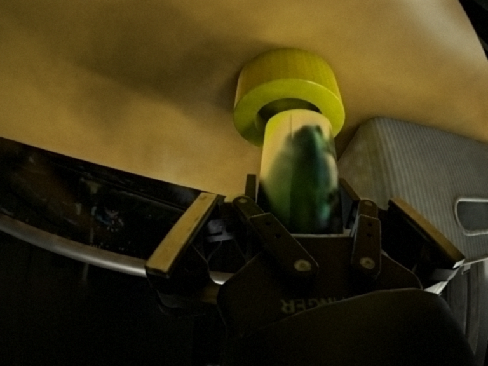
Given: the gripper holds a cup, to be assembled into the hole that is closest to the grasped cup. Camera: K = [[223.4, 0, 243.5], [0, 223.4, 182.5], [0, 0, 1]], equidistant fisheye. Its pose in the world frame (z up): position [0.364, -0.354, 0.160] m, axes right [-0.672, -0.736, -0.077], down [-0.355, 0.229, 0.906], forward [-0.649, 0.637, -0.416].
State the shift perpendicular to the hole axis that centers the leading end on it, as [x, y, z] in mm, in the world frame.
[1.1, 7.7, 0.0]
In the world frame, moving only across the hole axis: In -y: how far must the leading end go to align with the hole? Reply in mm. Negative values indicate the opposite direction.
-7.7
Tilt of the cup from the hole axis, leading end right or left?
right
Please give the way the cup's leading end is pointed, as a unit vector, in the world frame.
[0.13, -0.12, -0.98]
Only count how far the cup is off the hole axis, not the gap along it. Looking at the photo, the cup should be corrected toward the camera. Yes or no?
No
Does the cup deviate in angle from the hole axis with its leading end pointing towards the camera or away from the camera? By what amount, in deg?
towards, 10°
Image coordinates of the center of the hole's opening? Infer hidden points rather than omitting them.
[289, 123]
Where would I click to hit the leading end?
[298, 124]
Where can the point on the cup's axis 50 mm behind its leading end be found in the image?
[299, 187]
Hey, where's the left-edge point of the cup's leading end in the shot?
[267, 125]
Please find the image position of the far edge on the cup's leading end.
[299, 138]
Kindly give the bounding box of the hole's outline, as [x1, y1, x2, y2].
[255, 98, 323, 142]
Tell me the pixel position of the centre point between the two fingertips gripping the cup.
[294, 184]
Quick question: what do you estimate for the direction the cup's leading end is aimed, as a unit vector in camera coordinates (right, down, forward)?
[0.07, -0.97, 0.25]
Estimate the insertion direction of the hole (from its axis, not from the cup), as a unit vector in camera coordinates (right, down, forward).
[0.08, -0.91, 0.42]
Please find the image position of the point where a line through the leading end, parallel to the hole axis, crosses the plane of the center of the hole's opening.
[298, 120]
